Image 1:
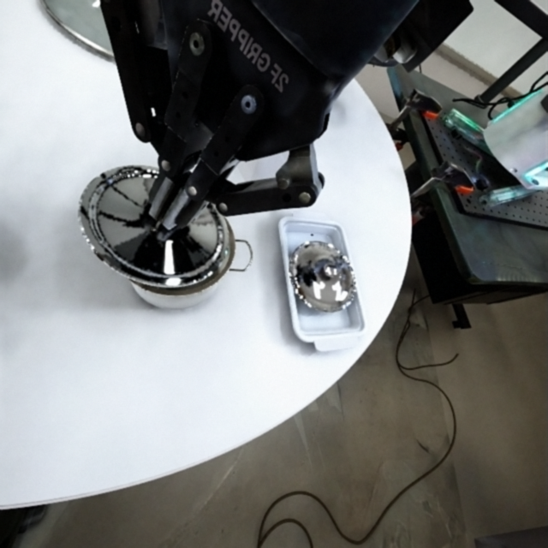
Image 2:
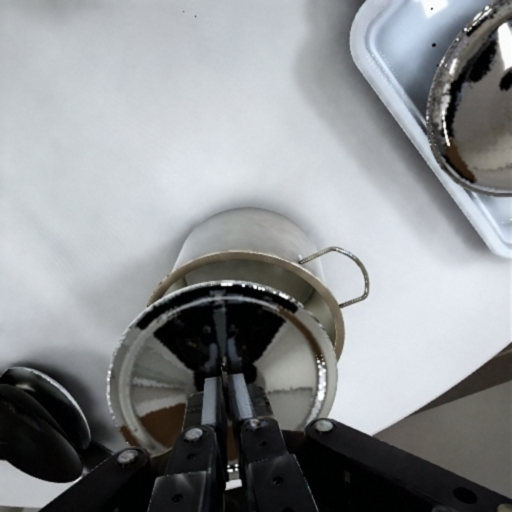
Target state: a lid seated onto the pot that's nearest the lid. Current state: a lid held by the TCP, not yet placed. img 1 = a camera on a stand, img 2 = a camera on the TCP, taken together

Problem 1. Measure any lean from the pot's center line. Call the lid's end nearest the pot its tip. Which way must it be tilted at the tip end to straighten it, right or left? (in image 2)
right

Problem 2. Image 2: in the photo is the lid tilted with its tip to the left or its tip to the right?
left
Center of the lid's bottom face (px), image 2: [226, 386]
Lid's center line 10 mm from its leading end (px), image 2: [227, 401]
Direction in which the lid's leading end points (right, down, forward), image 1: [-0.56, 0.38, 0.73]
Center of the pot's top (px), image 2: [243, 340]
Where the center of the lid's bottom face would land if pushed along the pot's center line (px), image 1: [166, 239]
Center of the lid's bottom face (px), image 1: [164, 223]
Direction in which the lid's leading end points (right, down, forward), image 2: [-0.12, -0.28, 0.95]

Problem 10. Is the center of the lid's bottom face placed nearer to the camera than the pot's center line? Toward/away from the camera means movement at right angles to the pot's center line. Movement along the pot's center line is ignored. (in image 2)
No
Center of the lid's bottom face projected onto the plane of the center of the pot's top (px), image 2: [230, 349]
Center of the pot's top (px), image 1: [177, 239]

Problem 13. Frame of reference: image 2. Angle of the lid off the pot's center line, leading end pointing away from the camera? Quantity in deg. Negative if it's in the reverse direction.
13

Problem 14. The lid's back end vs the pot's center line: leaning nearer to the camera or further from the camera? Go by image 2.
Nearer
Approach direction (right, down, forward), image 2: [0.03, -0.47, 0.88]
